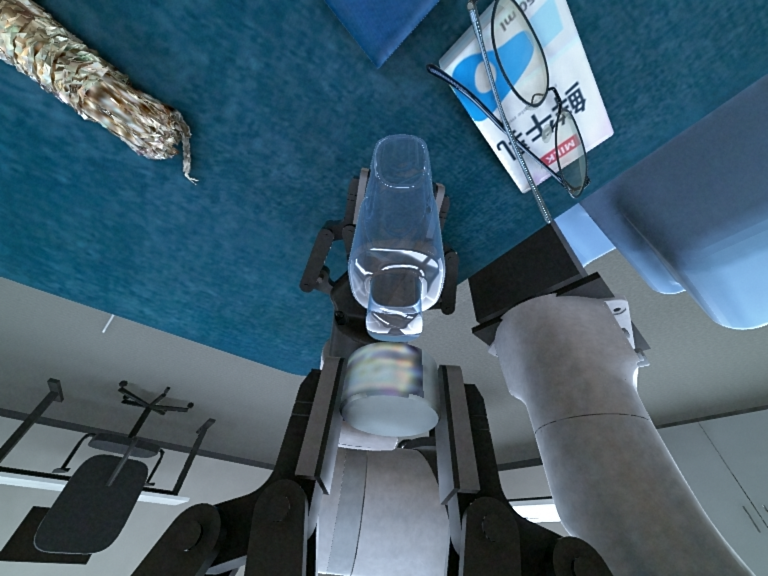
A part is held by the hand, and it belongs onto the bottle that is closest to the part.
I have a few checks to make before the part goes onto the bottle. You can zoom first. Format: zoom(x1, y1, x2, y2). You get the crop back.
zoom(300, 250, 490, 440)
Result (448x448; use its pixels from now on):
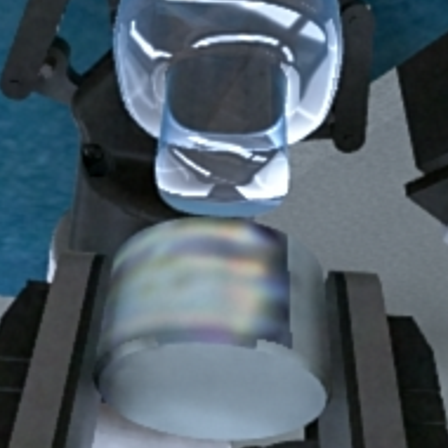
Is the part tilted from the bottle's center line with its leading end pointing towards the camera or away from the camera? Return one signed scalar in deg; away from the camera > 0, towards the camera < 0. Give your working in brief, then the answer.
Leading end at (217, 280)
10 mm back along its center line: (214, 341)
If it were straight, that would be at (214, 342)
The difference has a component of 1.5 px towards the camera
At about 2.75 px/mm, that's 1.5 / 2.75 = 0.5 mm
Its rear end leans asin(0.5 / 10) = 3° that way, so its leading end points away from the camera
=> +3
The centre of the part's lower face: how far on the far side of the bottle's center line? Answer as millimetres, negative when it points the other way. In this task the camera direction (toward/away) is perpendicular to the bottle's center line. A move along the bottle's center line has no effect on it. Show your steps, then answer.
Leading end at (217, 280), bottle at (221, 180)
Gap along the axis ≈ 24.3 mm
Pushed straight on, it lands at (222, 158)
Its miss has a component of 21.6 px towards the camera
Scale that way ≈ 3.18 px/mm
Offset = 21.6 / 3.18 = 6.8 mm
=> -6.8
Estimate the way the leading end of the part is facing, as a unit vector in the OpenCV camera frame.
[0.06, -0.69, 0.72]
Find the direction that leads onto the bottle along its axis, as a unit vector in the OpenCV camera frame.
[0.06, -0.73, 0.68]
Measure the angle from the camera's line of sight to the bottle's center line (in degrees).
55 degrees
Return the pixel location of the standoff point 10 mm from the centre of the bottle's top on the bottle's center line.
(219, 225)
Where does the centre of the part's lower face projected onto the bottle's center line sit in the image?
(216, 300)
